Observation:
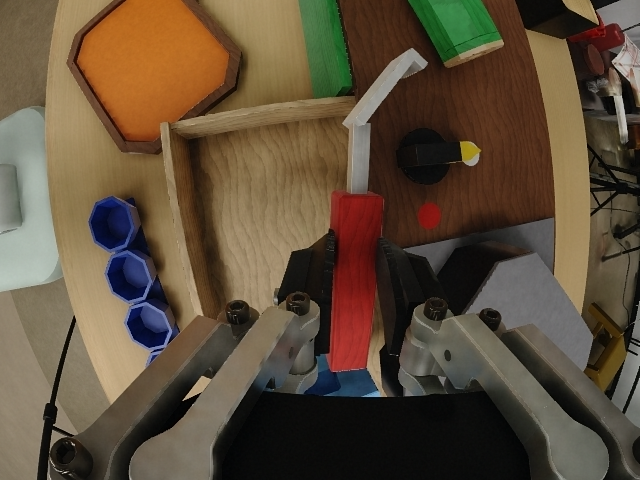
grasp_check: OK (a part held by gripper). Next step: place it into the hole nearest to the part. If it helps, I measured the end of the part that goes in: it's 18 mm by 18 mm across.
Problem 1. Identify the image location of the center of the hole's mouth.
(318, 384)

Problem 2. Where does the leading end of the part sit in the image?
(345, 360)

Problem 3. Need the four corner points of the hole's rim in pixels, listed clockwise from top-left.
(298, 379), (334, 367), (341, 389), (301, 402)

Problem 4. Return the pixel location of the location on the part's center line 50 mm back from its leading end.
(352, 267)

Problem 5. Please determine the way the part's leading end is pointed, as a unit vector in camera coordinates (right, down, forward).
[-0.03, 0.96, 0.27]

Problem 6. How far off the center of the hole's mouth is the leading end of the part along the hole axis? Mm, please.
11.4 mm

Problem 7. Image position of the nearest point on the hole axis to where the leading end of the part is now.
(311, 367)

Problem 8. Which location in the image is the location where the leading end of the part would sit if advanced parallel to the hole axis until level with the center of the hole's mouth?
(350, 377)

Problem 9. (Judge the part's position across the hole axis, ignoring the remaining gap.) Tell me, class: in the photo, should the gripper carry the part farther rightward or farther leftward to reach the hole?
It should carry it farther leftward.

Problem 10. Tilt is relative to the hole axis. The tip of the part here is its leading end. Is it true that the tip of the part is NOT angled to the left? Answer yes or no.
no

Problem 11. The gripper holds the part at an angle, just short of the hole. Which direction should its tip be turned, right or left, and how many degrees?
Right, 18 degrees

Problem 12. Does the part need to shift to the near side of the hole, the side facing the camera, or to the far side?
far

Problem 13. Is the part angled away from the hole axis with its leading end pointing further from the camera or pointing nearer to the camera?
Further

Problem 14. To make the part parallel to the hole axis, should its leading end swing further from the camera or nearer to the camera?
Nearer

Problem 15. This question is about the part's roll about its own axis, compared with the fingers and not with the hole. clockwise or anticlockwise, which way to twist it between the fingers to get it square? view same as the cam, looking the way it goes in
clockwise
